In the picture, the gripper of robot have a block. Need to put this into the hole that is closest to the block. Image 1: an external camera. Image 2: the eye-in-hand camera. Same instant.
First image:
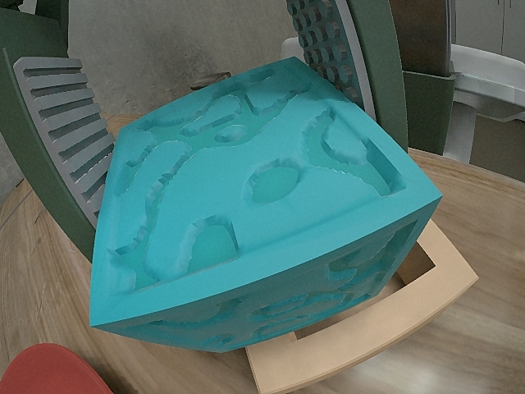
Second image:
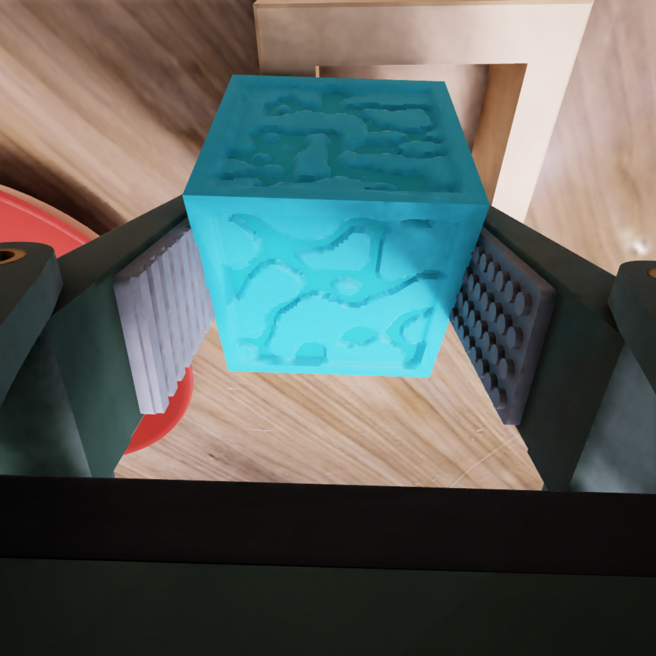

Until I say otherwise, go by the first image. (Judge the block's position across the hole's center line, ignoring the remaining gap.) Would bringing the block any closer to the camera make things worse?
Yes

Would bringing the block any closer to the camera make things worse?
Yes

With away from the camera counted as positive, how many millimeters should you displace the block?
3.5 mm

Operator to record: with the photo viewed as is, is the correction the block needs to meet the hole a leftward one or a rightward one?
Rightward

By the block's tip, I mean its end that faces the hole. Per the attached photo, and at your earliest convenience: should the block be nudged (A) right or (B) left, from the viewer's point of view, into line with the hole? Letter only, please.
A

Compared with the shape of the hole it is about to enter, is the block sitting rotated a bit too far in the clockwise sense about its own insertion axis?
Yes

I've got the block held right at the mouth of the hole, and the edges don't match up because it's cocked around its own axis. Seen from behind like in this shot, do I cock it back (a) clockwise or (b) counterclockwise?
b

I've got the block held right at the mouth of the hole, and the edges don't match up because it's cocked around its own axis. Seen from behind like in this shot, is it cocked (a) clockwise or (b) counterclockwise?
a

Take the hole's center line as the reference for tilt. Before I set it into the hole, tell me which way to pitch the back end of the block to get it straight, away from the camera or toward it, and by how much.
Away from the camera by 8°

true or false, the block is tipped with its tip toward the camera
false

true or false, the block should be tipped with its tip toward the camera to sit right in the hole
true
